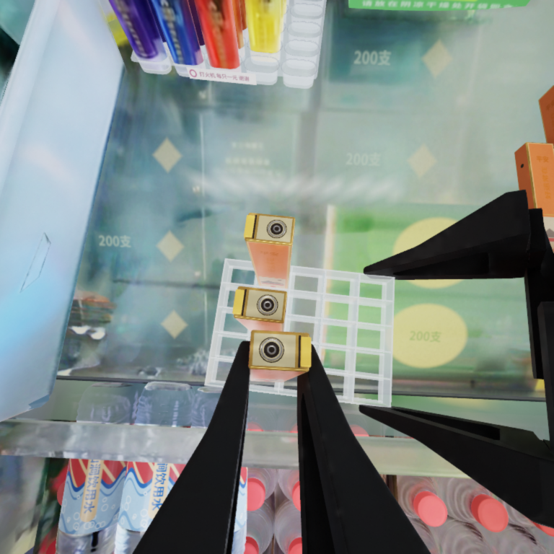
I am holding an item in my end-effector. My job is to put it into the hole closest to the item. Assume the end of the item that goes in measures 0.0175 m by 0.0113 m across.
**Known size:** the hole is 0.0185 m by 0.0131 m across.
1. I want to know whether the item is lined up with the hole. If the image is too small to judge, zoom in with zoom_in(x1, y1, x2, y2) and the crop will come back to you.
zoom_in(210, 300, 310, 400)
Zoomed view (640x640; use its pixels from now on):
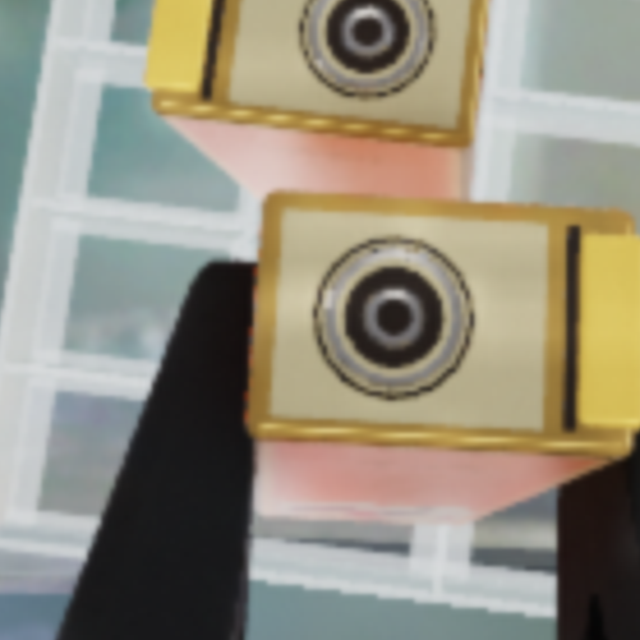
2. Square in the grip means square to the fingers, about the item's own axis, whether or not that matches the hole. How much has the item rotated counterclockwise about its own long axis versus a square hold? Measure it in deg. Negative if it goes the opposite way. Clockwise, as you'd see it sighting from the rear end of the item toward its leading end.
-1
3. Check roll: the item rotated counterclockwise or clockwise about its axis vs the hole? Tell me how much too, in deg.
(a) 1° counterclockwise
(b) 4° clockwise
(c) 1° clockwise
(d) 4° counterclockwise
d
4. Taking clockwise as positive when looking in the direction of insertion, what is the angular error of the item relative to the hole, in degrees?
-4°
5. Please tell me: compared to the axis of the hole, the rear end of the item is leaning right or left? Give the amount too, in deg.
Right, 5°
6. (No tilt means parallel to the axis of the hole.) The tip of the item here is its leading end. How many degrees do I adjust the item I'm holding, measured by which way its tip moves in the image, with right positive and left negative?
5°
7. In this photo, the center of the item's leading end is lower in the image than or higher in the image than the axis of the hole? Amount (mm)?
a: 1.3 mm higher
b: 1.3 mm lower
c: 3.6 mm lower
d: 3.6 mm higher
d
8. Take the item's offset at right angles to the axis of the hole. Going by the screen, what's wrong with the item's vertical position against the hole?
It's high
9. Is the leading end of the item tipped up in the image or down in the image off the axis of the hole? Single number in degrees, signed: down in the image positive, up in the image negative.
6
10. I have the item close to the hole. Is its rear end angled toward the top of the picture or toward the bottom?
Top
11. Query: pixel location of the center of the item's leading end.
(365, 449)
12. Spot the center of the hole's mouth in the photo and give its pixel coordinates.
(329, 494)
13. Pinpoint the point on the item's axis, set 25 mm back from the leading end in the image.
(381, 424)
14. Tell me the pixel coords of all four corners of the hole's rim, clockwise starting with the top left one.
(229, 399), (449, 426), (431, 591), (207, 563)
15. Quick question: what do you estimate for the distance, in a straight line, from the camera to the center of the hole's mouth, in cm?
17.7 cm
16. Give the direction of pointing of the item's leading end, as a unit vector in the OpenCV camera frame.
[-0.07, 0.35, 0.94]
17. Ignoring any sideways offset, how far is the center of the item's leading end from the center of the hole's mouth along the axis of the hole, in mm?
Can't tell exactly when looking along the axis: about 0 to 14 mm. A look from the side would help.
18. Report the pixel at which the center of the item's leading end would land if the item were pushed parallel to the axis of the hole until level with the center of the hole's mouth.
(365, 448)
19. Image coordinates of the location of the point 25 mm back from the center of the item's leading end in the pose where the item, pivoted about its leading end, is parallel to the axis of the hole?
(351, 464)
